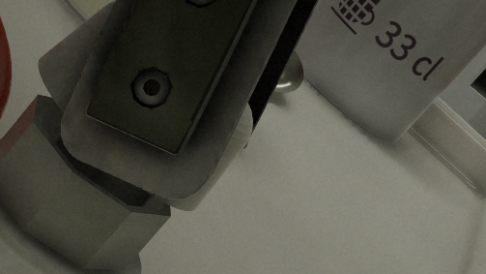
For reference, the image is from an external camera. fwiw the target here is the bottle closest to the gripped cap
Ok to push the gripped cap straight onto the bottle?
Not yet. Tilt the gripped cap's top 4 degrees left and 4 degrees to the near side, pivoting on its lower end. Move the gripped cap 4.3 mm to the near side. Then slide it straight on.
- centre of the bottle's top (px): (104, 155)
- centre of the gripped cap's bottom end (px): (120, 132)
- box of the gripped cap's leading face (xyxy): [38, 55, 198, 210]
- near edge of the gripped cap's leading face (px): (101, 155)
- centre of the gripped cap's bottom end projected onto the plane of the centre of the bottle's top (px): (108, 146)
